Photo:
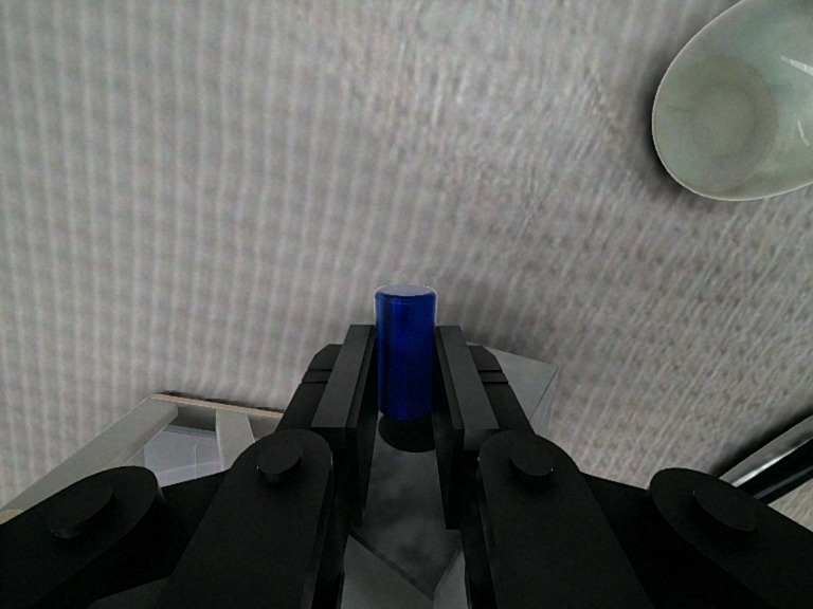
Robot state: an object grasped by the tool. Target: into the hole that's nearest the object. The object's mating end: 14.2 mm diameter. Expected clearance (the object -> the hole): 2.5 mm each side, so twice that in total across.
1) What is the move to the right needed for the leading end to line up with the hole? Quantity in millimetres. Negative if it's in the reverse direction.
2.9
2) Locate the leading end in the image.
x=404, y=403
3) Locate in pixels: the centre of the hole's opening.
x=414, y=426
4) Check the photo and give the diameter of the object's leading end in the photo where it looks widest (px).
54 px
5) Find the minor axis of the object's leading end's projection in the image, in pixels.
31 px
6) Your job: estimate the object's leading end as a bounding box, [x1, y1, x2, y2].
[376, 389, 431, 420]
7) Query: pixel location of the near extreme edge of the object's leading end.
x=403, y=420
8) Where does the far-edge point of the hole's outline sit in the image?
x=414, y=404
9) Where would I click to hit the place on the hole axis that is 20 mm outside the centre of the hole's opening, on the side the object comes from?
x=417, y=357
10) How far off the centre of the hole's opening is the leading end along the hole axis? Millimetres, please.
7.1 mm
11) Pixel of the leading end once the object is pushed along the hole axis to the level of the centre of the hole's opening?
x=403, y=426
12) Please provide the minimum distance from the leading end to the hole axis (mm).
2.9 mm
